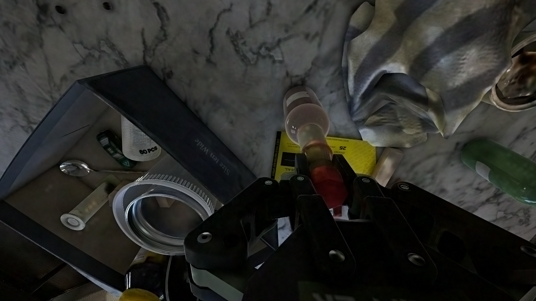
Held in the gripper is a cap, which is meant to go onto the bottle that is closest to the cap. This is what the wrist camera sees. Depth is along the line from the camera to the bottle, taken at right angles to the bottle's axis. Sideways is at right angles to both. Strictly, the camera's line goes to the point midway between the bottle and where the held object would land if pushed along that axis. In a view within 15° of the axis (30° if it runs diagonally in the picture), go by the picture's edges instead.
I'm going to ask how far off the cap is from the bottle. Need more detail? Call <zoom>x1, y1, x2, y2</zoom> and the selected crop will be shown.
<zoom>260, 120, 360, 220</zoom>
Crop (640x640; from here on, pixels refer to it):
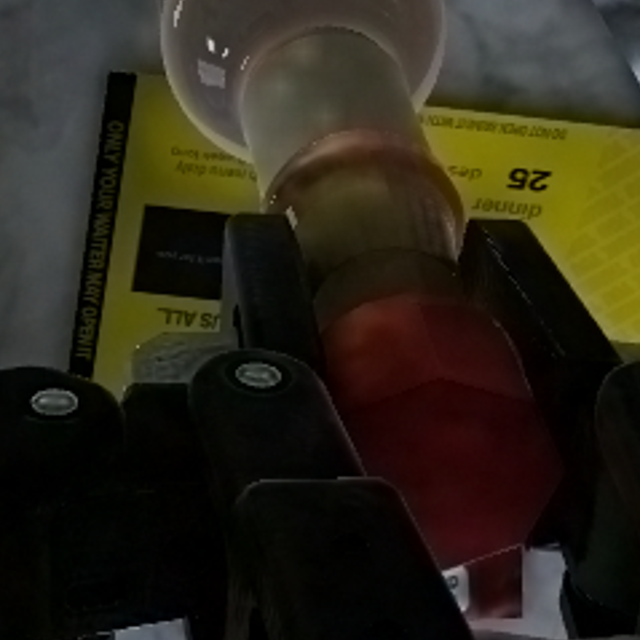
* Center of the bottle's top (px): (387, 312)
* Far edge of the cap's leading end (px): (433, 473)
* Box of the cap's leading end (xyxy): [295, 294, 522, 476]
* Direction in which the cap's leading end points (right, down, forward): [0.04, -0.48, 0.88]
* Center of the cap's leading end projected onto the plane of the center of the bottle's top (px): (375, 282)
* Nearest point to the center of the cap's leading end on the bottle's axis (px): (421, 421)
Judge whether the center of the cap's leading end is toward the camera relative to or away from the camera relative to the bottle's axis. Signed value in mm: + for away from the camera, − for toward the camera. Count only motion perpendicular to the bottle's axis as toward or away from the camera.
-4.6
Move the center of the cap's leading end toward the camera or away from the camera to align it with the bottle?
Away
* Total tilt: 0.6°
